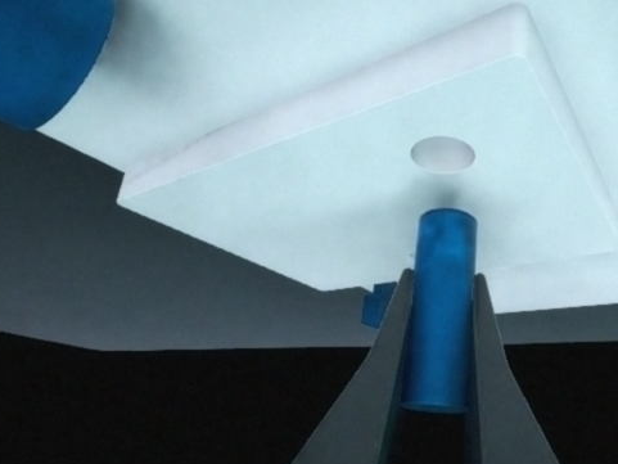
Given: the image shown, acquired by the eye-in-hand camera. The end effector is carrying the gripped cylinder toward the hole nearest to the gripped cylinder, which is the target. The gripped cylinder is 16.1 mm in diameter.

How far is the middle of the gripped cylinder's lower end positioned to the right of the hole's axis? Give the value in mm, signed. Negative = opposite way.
3
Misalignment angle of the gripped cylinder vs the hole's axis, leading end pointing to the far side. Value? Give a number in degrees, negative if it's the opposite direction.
3
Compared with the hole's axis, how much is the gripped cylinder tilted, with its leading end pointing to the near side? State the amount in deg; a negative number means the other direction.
-3
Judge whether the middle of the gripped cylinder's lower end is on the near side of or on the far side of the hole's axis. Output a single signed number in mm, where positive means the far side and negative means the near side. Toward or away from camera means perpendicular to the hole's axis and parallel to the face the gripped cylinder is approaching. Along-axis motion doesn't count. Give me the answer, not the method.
7
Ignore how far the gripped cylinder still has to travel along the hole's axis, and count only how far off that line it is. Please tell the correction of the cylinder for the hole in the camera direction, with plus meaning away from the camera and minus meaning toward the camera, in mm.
-7 mm
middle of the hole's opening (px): (442, 156)
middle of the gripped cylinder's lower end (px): (448, 221)
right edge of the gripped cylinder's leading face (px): (477, 224)
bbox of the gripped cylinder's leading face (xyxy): [418, 206, 477, 235]
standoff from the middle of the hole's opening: 16 mm
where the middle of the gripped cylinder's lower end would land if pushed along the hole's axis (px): (451, 171)
